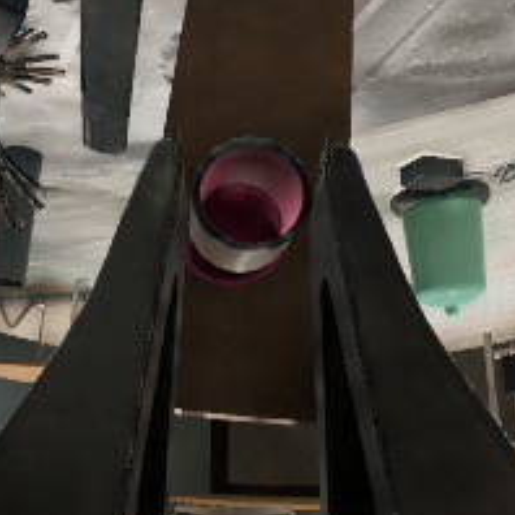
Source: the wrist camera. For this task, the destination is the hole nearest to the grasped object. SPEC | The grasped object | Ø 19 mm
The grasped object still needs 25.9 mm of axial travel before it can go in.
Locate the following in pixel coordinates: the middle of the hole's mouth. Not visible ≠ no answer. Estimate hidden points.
(231, 232)
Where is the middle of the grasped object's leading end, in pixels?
(239, 223)
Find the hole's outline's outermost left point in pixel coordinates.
(182, 243)
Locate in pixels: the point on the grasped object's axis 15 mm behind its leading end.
(246, 206)
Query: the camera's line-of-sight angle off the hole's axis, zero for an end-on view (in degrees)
17°
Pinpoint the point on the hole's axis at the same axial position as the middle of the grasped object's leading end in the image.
(220, 194)
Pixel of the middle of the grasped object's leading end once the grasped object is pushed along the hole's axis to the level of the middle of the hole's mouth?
(247, 257)
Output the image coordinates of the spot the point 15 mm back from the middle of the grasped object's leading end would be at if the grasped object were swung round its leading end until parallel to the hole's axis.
(233, 197)
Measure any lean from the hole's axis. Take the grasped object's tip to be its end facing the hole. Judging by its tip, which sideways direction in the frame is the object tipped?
Left
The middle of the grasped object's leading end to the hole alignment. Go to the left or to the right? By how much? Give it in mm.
Left, 2 mm
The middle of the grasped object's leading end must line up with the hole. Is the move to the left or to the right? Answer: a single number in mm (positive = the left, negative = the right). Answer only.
2
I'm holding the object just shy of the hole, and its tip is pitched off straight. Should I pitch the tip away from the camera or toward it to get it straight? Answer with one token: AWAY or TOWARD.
TOWARD
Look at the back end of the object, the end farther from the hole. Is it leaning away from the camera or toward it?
Toward it
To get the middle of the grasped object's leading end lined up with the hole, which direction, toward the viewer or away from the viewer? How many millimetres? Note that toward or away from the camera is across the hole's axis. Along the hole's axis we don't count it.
Away, 7 mm
